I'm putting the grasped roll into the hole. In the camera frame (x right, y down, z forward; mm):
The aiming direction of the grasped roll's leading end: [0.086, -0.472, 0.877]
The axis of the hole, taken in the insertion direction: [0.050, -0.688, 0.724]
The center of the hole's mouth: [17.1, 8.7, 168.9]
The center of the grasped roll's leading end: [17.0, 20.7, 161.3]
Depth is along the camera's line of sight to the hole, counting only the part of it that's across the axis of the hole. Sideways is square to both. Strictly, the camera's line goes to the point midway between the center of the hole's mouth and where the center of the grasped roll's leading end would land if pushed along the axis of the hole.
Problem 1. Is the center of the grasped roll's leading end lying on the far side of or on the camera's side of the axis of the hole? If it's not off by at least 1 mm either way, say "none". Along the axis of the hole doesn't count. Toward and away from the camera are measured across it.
far side
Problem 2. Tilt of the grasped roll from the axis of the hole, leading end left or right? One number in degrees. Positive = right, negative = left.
1
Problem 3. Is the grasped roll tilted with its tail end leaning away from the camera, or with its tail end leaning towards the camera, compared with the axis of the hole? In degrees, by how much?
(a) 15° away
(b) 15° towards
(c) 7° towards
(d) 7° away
b
